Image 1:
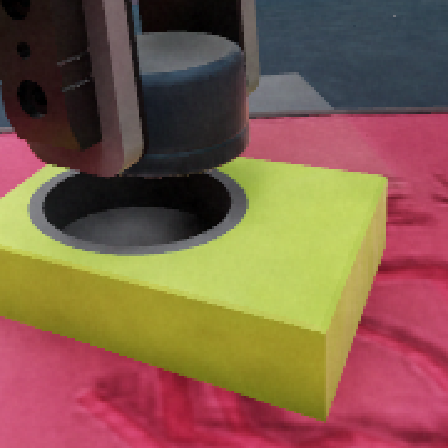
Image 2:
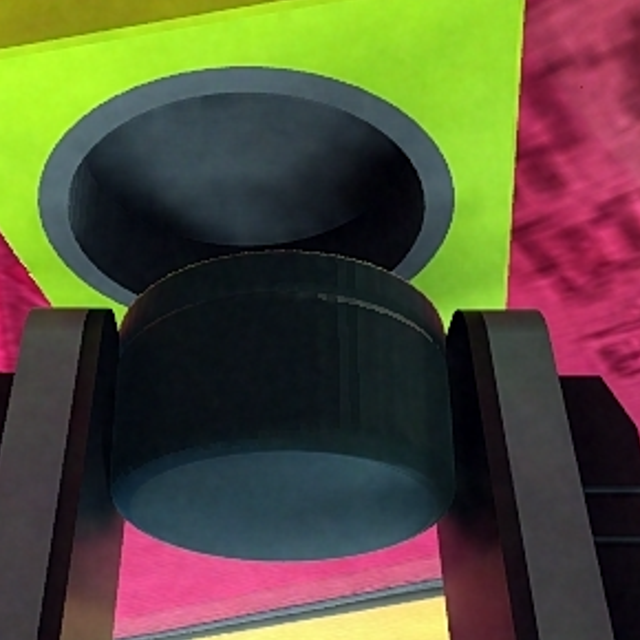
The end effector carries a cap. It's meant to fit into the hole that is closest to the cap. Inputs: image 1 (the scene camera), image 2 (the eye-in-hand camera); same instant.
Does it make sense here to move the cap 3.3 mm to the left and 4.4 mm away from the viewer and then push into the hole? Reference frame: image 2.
No. That move goes the wrong way. Shift the cap 3.3 mm to the left and 4.4 mm toward the viewer. Then push it straight in.

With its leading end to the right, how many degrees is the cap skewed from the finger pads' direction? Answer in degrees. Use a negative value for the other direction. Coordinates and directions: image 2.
0
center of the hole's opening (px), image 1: (134, 199)
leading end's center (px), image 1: (160, 141)
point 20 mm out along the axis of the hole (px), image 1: (127, 100)
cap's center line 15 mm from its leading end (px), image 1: (154, 65)
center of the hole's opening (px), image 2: (245, 224)
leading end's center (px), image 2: (280, 344)
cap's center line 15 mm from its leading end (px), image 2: (281, 486)
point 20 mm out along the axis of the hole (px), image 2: (245, 400)
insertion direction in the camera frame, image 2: [0.01, -0.86, 0.50]
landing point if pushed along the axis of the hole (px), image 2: (278, 249)
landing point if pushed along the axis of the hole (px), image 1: (164, 198)

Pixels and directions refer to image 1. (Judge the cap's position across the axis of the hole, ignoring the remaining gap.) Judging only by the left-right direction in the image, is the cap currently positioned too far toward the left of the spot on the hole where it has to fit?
No

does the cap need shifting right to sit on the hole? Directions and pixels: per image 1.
no
